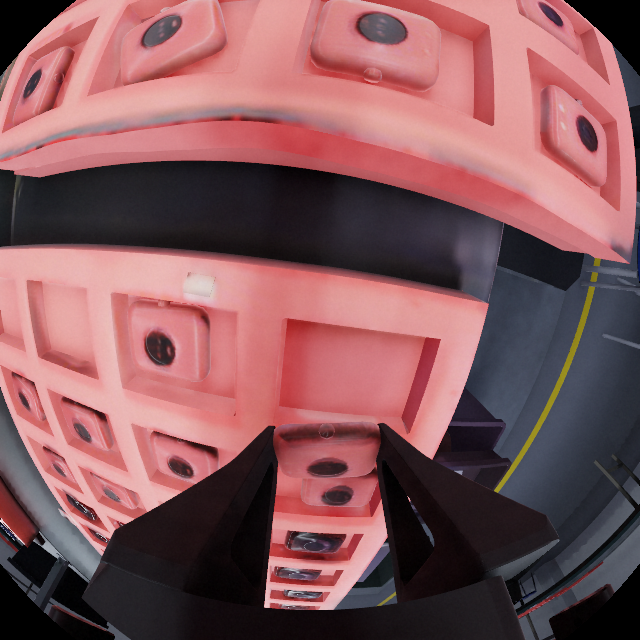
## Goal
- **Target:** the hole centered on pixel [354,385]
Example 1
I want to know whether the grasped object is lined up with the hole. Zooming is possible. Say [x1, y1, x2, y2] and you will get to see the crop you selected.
[160, 260, 490, 590]
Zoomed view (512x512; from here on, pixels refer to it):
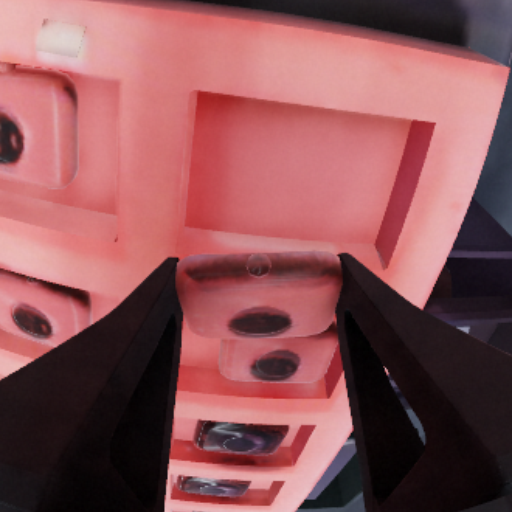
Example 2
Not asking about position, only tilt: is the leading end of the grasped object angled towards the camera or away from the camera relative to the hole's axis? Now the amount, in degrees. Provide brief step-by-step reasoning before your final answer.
If it were straight, the grasped object would be seen about 43° from end-on
It's seen about 59° from end-on
Its rear end leans 59 - 43 = 16° away from the camera, so its leading end points towards the camera
Answer: Towards, 16°
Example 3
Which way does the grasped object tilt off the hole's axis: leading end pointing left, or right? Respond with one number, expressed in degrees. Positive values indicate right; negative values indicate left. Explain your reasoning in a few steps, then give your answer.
Leading end at (258, 287)
10 mm back along its center line: (259, 319)
If it were straight, that would be at (259, 313)
The difference has a component of 1.2 px left
At about 3.99 px/mm, that's 1.2 / 3.99 = 0.3 mm
Its rear end leans asin(0.3 / 10) = 2° that way, so its leading end points right
Answer: 2
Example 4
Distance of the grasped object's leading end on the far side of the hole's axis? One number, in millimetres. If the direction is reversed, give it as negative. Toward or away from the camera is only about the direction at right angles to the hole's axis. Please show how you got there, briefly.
Leading end at (258, 287), hole at (301, 194)
Gap along the axis ≈ 7.5 mm
Pushed straight in, it lands at (258, 269)
Its miss has a component of 69.4 px away from the camera
Scale that way ≈ 2.98 px/mm
Offset = 69.4 / 2.98 = 23.3 mm
Answer: 23.3
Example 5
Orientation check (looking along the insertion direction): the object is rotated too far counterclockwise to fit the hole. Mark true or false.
True
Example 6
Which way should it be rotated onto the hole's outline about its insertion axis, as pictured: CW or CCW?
CW
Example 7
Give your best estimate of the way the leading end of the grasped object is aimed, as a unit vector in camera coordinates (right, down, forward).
[-0.01, -0.54, 0.84]
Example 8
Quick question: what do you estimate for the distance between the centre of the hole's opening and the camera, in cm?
11.1 cm
